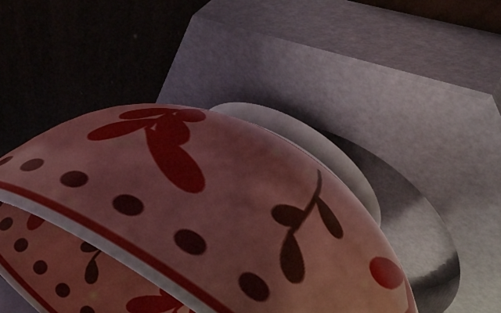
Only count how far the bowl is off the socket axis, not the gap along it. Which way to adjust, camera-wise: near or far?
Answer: Far.

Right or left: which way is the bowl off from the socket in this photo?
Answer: It's off to the left.

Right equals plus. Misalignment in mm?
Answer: -16.8 mm

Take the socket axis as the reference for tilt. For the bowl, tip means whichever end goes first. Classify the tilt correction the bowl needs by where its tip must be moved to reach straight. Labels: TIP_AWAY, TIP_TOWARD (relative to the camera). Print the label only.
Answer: TIP_AWAY

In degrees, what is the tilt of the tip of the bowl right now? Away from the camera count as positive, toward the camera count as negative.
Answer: -7°

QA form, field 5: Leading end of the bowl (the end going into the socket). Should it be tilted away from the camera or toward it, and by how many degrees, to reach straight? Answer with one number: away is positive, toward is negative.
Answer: 7°
